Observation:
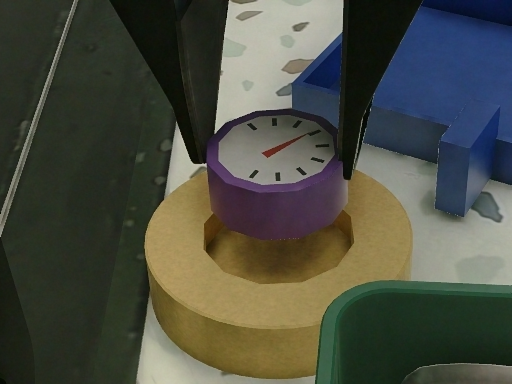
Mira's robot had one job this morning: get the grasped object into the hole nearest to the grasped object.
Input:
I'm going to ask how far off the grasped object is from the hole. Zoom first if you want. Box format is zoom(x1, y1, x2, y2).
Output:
zoom(160, 90, 450, 380)
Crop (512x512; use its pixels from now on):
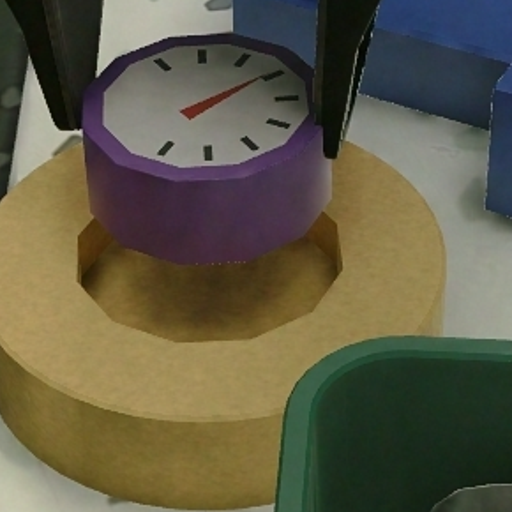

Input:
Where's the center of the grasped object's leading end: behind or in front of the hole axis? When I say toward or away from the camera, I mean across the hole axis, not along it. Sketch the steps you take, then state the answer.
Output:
Lower end at (209, 186), hole at (208, 252)
Gap along the axis ≈ 12.2 mm
Pushed straight in, it lands at (211, 235)
Its miss has a component of 16.6 px away from the viewer
Scale that way ≈ 3.27 px/mm
Offset = 16.6 / 3.27 = 5.1 mm
=> behind

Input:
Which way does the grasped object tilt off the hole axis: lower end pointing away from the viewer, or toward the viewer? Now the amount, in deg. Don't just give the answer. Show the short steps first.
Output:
If it were straight, the grasped object would be seen about 52° from end-on
It's seen about 51° from end-on
Its tail end leans 52 - 51 = 1° toward the viewer, so its lower end points away from the viewer
=> 1 deg away

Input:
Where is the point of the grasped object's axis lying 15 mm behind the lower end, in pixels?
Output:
(206, 124)

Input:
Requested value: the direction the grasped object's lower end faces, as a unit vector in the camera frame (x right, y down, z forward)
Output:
[0.05, 0.78, 0.62]

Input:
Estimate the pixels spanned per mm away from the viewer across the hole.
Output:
3.3
